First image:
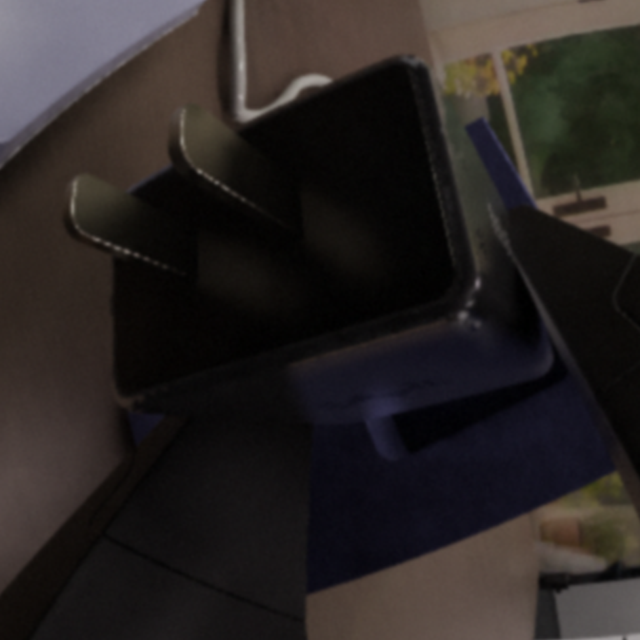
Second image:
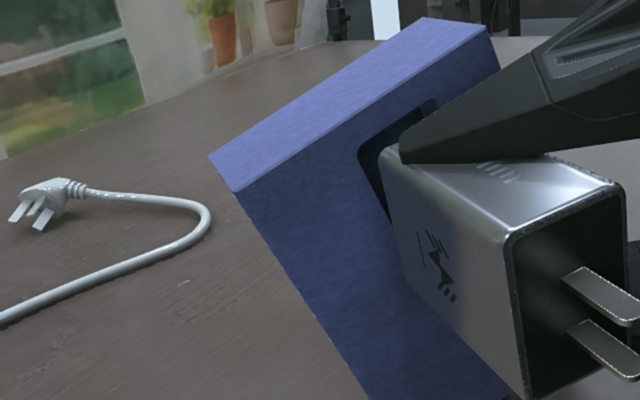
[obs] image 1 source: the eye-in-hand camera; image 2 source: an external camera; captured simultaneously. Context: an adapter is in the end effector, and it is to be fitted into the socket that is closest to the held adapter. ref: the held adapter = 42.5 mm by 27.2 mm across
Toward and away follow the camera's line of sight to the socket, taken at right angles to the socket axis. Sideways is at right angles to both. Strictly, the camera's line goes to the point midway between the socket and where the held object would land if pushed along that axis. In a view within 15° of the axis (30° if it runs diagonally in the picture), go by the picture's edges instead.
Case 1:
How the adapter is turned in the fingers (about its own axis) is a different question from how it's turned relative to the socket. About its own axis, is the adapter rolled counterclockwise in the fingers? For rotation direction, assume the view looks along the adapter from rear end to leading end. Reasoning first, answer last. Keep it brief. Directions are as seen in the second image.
Across its leading end, its midline runs from [391, 224] to [480, 185]
Square in the fingers, that would run from [392, 227] to [479, 181]
So it's rolled about 5° clockwise
Answer: no

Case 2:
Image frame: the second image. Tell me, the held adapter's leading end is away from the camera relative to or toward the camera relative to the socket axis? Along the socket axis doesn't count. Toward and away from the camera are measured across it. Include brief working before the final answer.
The second image: leading end at [436, 204], socket at [425, 184]
The first image: leading end at [424, 329], socket at [448, 358]
Let g be the gap along the axis, d the offset away from the second image's camera, and s the offset downward in the second image
s ≈ 3.0 mm
In the second image it looks 5.2 mm out along the axis: 0.58 g + 0.81 d - 0.01 s = 5.2
In the first image it looks -3.3 mm across the axis (down is positive): 0.96 d - 0.26 s = -3.3
Solving: g = 12.7 mm, d = -2.6 mm
Answer: toward

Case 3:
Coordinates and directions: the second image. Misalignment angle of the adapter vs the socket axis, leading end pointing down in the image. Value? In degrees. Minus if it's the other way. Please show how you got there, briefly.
Leading end at [436, 204]
50 mm back along its center line: [567, 297]
If it were straight, that would be at [570, 291]
The difference has a component of 6.5 px down in the image
At about 5.21 px/mm, that's 6.5 / 5.21 = 1.2 mm
Its rear end leans asin(1.2 / 50) = 1° that way, so its leading end points up in the image
Answer: -1

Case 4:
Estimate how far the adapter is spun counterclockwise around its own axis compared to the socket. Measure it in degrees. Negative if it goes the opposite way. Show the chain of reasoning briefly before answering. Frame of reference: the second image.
Across its leading end, its midline runs from [391, 224] to [480, 185]
Matched to the socket, that would run from [394, 232] to [477, 176]
So it's rolled about 12° clockwise
Answer: -12
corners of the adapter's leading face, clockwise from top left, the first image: [314, 292], [519, 226], [558, 373], [335, 427]
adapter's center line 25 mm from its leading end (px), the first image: [363, 298]
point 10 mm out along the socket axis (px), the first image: [433, 352]
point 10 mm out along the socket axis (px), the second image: [444, 195]
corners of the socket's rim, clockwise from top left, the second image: [352, 150], [437, 93], [489, 214], [414, 267]
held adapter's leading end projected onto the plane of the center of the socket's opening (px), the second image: [413, 189]
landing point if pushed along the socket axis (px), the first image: [444, 339]

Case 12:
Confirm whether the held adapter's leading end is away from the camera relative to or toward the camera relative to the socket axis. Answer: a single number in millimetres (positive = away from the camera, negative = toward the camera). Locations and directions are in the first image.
2.4
